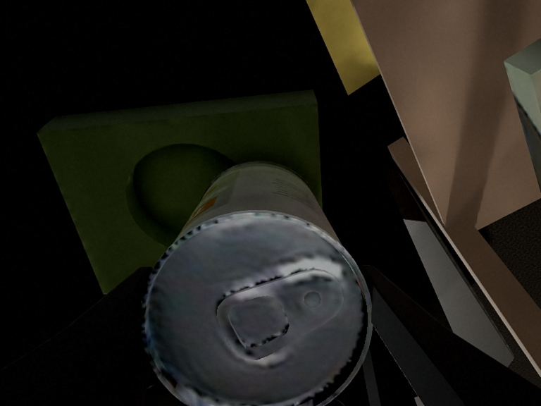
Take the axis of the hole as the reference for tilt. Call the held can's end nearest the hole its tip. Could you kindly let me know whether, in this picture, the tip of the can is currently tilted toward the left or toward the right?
The tip is tilted toward the right.
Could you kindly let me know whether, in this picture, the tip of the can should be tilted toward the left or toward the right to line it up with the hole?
The tip should be tilted toward the left.
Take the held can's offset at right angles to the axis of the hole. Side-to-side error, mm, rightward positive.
30.8 mm
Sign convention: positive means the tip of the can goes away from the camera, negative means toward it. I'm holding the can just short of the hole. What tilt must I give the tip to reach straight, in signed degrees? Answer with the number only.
-18
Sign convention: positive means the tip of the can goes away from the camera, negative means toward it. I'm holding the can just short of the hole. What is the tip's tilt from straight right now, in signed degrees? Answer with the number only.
18
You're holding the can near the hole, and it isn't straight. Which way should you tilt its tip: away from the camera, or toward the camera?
toward
